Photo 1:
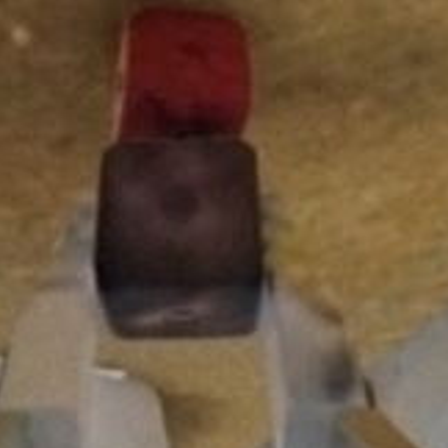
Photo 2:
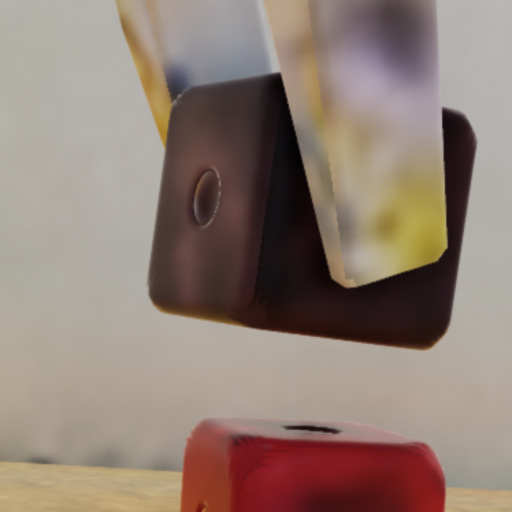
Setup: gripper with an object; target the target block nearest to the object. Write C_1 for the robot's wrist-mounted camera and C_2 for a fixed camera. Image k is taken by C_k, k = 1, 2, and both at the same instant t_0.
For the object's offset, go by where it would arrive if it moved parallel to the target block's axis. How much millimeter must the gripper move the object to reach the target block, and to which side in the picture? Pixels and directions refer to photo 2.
4.5 mm to the right
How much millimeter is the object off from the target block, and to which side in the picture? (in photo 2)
4.5 mm to the left
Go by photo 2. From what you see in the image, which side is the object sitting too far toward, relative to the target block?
The left
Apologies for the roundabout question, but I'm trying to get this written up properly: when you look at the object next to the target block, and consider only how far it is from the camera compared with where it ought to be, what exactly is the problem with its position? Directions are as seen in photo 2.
It's too close to the camera
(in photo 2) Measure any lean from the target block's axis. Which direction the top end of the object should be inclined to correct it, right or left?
It should be inclined to the left.
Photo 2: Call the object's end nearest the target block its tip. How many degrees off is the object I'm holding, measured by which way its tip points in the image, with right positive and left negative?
-4°
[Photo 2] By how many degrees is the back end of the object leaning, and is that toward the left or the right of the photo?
4°, toward the right.
